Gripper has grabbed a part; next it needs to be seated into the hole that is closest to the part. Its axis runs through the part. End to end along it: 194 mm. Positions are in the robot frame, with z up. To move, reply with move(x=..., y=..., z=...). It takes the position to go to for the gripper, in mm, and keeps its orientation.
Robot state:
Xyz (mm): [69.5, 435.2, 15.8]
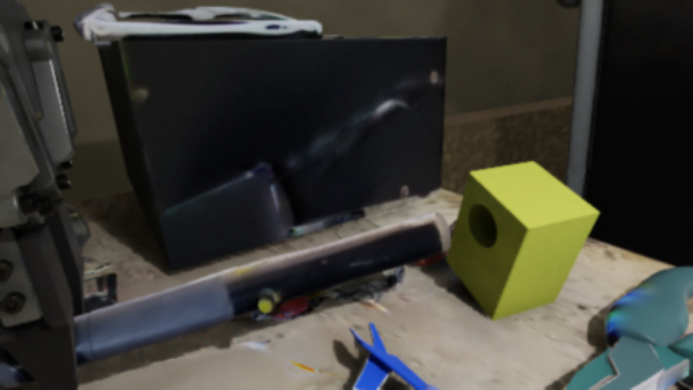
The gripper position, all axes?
[69.5, 435.2, 15.8]
